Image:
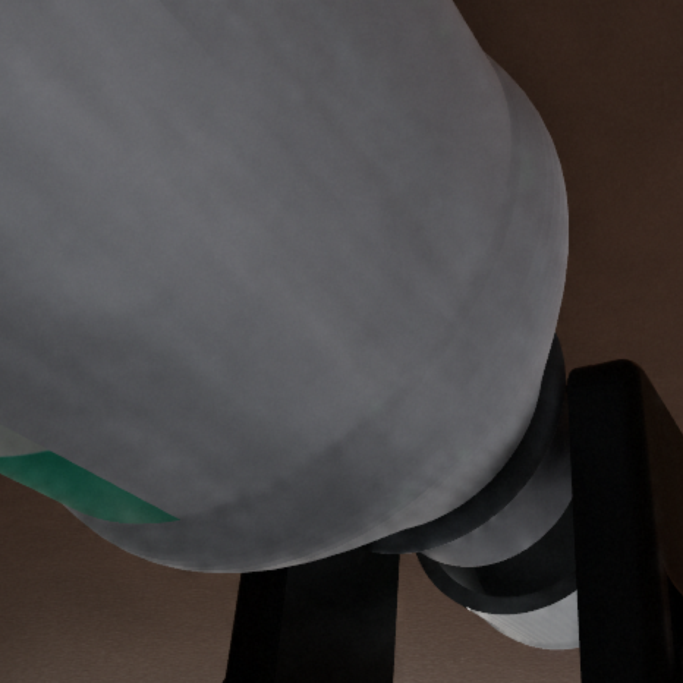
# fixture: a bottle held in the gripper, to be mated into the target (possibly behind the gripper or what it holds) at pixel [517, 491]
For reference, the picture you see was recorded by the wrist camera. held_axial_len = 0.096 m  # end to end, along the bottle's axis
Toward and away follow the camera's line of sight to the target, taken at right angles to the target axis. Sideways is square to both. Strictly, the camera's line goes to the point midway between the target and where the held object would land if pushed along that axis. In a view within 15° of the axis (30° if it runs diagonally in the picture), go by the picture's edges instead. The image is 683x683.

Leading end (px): (485, 464)
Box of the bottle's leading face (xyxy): [393, 370, 587, 569]
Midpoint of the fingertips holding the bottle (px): (460, 429)
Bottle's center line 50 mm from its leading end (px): (183, 185)
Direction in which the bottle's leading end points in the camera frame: [0.46, 0.50, 0.73]
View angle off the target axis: 34°
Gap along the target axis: 11 mm
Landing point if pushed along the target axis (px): (526, 501)
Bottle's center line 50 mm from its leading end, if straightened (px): (181, 186)
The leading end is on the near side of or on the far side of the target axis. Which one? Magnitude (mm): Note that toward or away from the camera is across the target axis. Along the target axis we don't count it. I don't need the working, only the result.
Near side, 2 mm
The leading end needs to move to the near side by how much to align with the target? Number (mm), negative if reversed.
-2
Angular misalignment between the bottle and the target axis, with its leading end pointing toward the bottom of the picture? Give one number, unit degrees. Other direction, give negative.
0
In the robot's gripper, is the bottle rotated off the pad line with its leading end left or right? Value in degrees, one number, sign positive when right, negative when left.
+3
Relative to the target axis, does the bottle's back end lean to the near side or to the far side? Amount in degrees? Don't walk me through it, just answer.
0°
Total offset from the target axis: 2 mm
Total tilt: 0°
